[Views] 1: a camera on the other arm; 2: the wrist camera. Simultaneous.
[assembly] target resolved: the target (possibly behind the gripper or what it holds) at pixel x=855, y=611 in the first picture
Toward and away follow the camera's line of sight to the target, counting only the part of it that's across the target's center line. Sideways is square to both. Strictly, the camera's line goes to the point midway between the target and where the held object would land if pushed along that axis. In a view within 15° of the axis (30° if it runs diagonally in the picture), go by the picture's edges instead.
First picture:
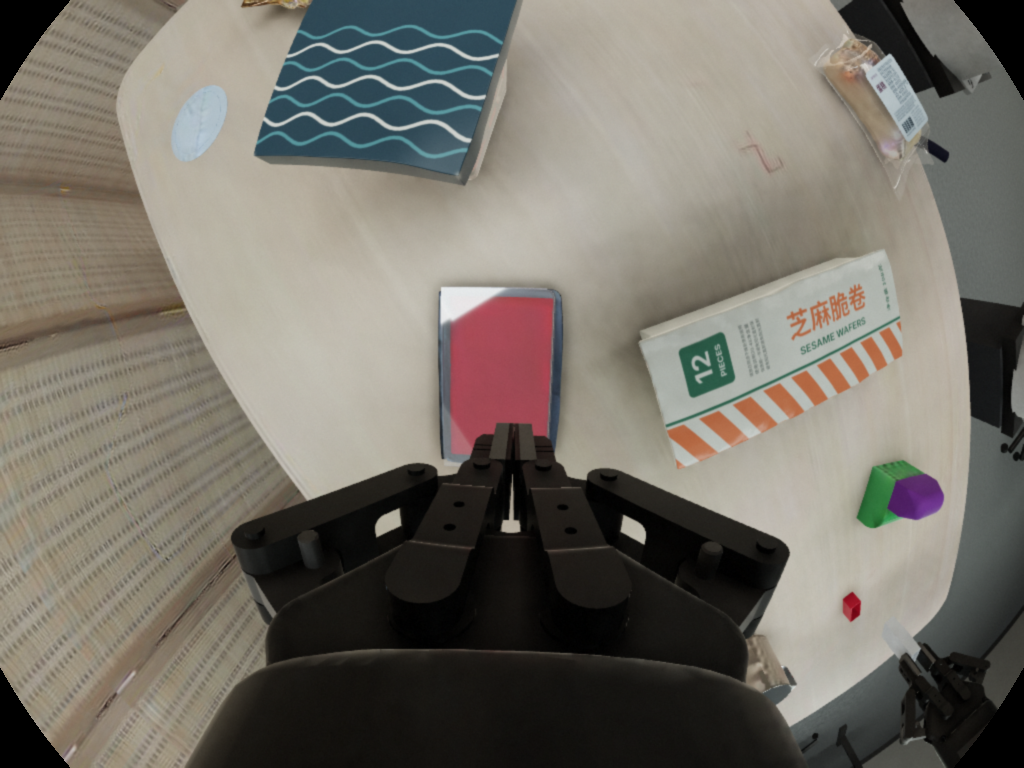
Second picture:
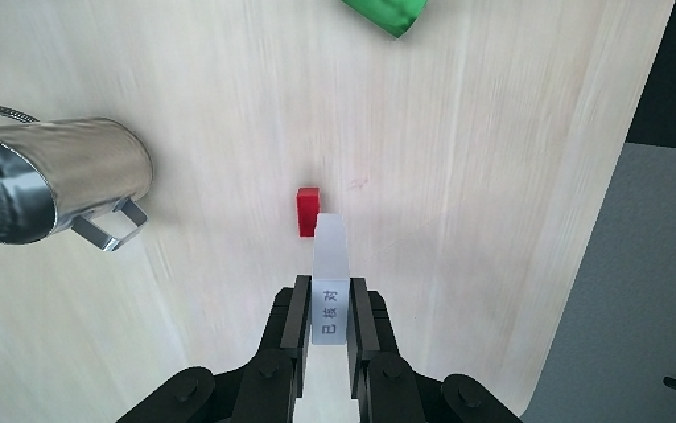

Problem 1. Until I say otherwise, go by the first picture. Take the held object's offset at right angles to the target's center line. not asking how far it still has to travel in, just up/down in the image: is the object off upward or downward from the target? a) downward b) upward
b
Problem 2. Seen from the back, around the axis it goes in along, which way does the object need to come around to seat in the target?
Counterclockwise
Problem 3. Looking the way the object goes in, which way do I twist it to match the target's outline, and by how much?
Counterclockwise, 3.3°
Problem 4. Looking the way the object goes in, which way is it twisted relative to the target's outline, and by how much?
Clockwise, 3.3°
